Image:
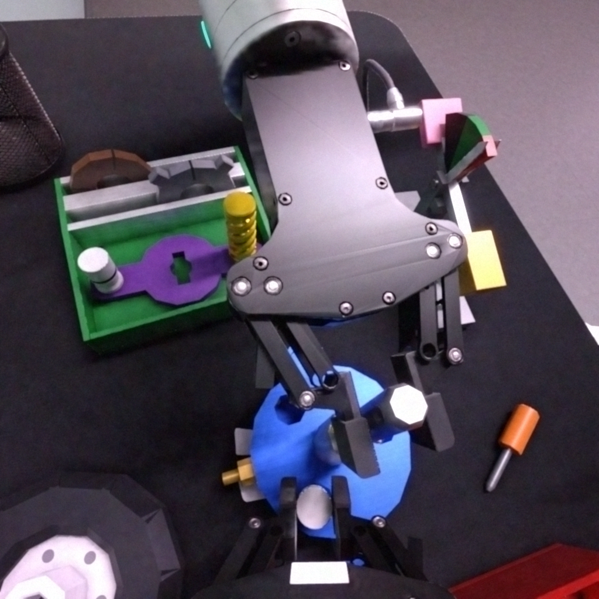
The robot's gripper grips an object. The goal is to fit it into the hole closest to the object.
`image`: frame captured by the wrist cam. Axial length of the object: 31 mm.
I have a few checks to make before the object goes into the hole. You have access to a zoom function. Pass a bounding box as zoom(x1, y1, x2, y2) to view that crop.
zoom(270, 460, 370, 560)
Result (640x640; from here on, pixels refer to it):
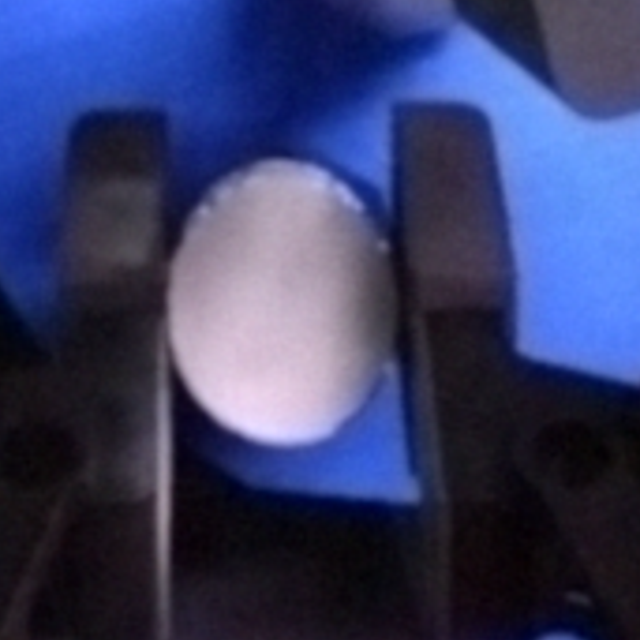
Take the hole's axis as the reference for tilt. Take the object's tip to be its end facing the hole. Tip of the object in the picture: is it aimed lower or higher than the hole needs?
higher
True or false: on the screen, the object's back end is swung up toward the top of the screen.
False
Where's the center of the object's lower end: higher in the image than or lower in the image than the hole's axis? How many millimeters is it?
lower, 0.3 mm
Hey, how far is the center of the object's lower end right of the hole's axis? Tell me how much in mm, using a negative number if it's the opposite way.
-2.1
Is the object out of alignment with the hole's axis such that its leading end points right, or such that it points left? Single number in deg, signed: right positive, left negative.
7.5
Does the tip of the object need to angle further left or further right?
Further left
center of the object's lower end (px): x=278, y=273
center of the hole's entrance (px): x=297, y=268
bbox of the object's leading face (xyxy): [177, 160, 380, 391]
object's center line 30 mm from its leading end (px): x=282, y=305
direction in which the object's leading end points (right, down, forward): [0.03, 0.42, 0.91]
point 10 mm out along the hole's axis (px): x=314, y=273
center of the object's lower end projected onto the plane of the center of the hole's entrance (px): x=274, y=272
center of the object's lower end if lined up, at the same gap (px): x=302, y=269
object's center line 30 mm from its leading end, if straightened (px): x=333, y=293
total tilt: 7.6°
